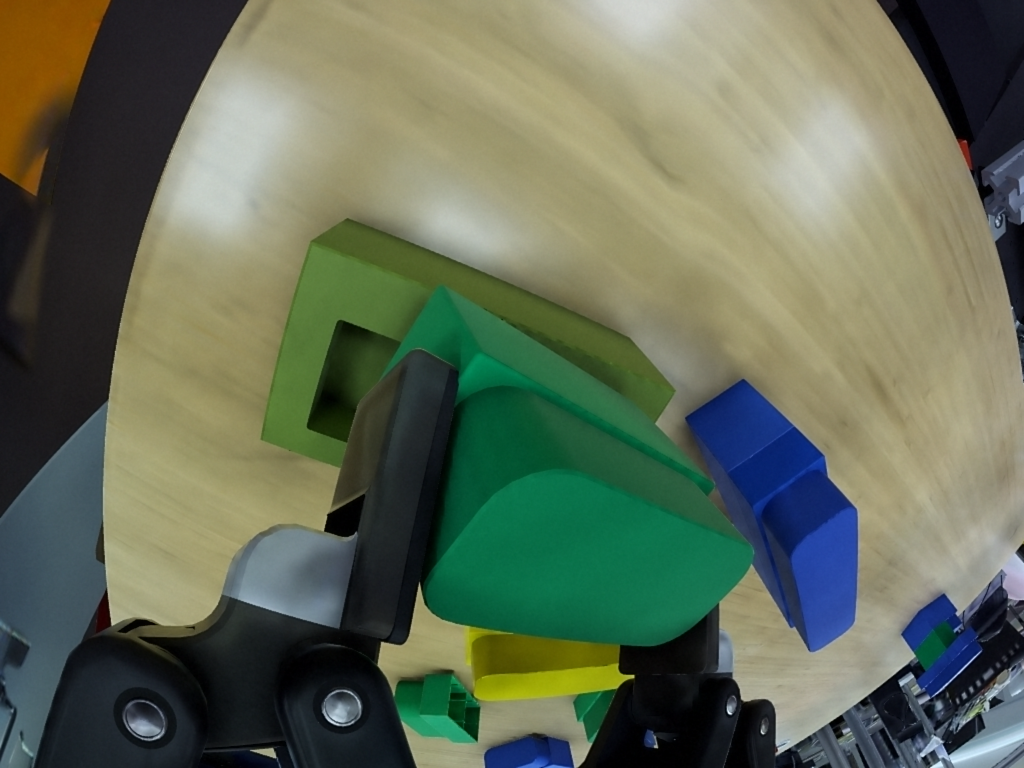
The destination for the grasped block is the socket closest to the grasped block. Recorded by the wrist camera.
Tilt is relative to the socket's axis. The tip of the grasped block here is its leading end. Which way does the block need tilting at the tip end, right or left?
Right
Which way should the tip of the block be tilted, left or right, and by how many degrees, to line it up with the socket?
Right, 9.5 degrees
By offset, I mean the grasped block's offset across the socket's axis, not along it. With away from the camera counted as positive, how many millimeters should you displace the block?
7.8 mm
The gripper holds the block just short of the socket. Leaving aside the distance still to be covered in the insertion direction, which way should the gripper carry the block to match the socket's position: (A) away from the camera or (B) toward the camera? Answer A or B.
A
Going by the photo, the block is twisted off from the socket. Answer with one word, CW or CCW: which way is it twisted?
CW
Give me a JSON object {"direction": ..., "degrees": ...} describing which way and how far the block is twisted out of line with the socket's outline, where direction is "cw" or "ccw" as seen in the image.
{"direction": "cw", "degrees": 10.6}
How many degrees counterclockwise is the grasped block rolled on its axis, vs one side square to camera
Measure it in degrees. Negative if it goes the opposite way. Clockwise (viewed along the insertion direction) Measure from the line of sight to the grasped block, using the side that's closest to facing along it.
27.0
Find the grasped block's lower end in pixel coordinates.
(514, 402)
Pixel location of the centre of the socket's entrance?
(437, 418)
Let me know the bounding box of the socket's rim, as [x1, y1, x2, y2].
[305, 318, 574, 496]
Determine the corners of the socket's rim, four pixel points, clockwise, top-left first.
(337, 318), (574, 406), (519, 496), (305, 428)
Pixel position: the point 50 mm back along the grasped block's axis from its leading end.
(603, 550)
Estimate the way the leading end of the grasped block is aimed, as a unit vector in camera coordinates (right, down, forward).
[-0.28, -0.44, 0.85]
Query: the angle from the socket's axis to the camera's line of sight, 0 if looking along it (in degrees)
31.9°
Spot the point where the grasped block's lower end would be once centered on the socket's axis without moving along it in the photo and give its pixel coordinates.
(436, 436)
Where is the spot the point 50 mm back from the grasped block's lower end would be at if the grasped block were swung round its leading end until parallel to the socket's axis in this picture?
(554, 561)
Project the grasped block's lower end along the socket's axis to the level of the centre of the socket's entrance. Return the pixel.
(510, 385)
